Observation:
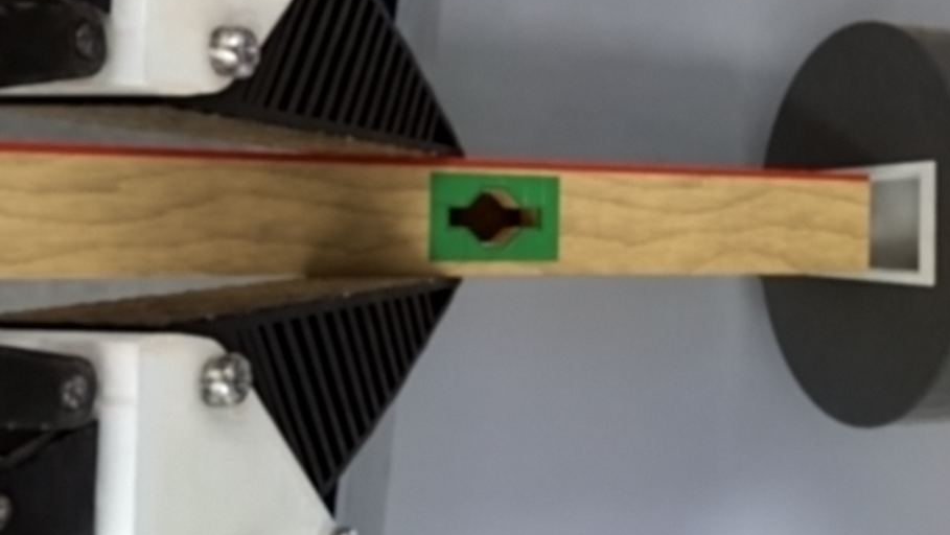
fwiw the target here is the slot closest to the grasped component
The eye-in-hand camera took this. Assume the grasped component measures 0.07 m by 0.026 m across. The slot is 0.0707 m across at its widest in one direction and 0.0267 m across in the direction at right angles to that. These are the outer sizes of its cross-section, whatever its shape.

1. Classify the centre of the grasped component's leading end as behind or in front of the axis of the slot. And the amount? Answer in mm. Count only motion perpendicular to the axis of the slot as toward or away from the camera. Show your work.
Leading end at [801, 222], slot at [847, 223]
Gap along the axis ≈ 10.0 mm
Pushed straight in, it lands at [831, 222]
Its miss has a component of 15.7 px away from the viewer
Scale that way ≈ 1.8 px/mm
Offset = 15.7 / 1.8 = 8.7 mm
So: Behind, 8.7 mm

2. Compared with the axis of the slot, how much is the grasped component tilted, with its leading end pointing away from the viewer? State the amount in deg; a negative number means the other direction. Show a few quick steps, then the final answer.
Leading end at [801, 222]
50 mm back along its center line: [643, 219]
If it were straight, that would be at [641, 218]
The difference has a component of 1.3 px toward the viewer
At about 1.3 px/mm, that's 1.3 / 1.3 = 1.0 mm
Its back end leans asin(1.0 / 50) = 1° that way, so its leading end points away from the viewer
So: 1

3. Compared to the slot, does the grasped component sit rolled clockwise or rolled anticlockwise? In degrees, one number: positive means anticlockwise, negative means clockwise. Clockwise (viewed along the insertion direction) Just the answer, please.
-1
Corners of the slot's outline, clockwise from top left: [788, 181], [920, 171], [919, 275], [787, 265]
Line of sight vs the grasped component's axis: 60°
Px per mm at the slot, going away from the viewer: 1.8
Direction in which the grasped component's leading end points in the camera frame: [0.92, 0.02, 0.40]
